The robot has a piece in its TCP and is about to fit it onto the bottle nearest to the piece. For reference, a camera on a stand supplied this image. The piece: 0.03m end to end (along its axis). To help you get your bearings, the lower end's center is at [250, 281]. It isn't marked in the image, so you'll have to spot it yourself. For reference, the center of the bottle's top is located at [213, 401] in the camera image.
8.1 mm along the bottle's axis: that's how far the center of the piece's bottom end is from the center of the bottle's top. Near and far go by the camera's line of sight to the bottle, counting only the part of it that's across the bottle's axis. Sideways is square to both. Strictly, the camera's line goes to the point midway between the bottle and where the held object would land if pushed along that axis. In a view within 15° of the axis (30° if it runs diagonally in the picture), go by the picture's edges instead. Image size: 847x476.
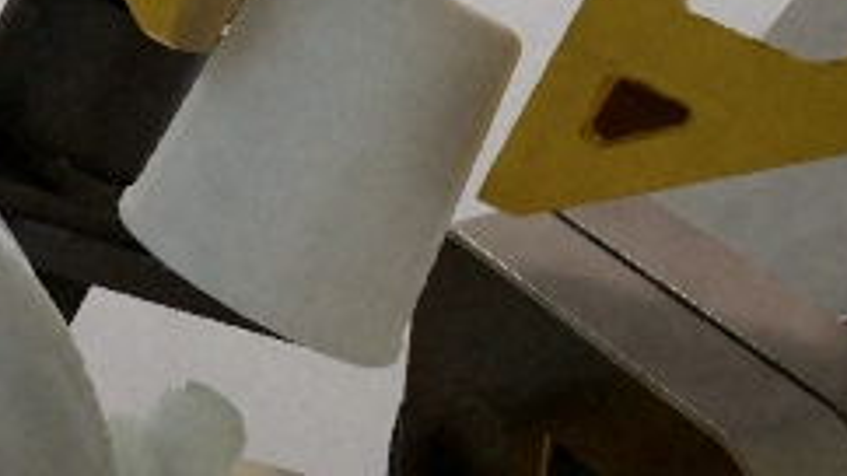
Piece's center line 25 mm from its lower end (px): [376, 33]
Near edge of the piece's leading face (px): [232, 310]
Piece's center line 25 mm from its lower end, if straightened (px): [382, 38]
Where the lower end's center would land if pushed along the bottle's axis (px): [208, 357]
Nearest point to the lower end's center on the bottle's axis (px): [258, 320]
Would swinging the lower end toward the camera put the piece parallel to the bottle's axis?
No
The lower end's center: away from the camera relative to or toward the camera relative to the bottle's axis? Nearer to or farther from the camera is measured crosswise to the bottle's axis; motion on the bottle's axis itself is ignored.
Away
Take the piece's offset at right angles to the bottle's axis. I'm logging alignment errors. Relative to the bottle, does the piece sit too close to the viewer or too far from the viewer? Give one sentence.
It sits too far from the viewer.
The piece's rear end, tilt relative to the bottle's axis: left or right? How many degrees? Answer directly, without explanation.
Left, 1°
